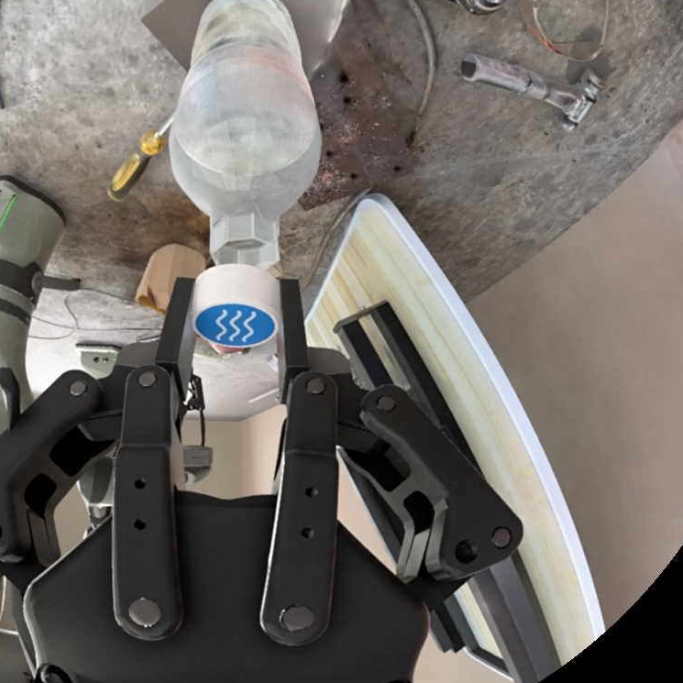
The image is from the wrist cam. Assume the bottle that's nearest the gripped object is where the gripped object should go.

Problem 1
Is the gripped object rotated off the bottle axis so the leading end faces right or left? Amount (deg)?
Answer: right, 3°

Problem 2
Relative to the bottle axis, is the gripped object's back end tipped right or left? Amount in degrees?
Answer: left, 3°

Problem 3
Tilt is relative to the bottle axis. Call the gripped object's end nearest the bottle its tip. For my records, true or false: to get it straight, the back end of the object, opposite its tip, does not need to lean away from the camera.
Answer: False

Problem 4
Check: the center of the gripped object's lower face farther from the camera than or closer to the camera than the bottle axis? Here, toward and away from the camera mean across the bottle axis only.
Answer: farther

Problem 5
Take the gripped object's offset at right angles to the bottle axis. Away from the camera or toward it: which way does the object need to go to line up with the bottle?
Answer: toward
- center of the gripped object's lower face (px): (237, 293)
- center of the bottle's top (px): (245, 256)
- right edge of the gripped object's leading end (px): (281, 294)
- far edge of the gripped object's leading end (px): (237, 318)
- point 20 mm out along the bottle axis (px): (246, 306)
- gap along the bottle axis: 13 mm
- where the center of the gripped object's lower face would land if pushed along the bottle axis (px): (237, 262)
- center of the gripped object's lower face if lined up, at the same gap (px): (245, 288)
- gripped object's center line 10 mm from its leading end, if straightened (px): (237, 319)
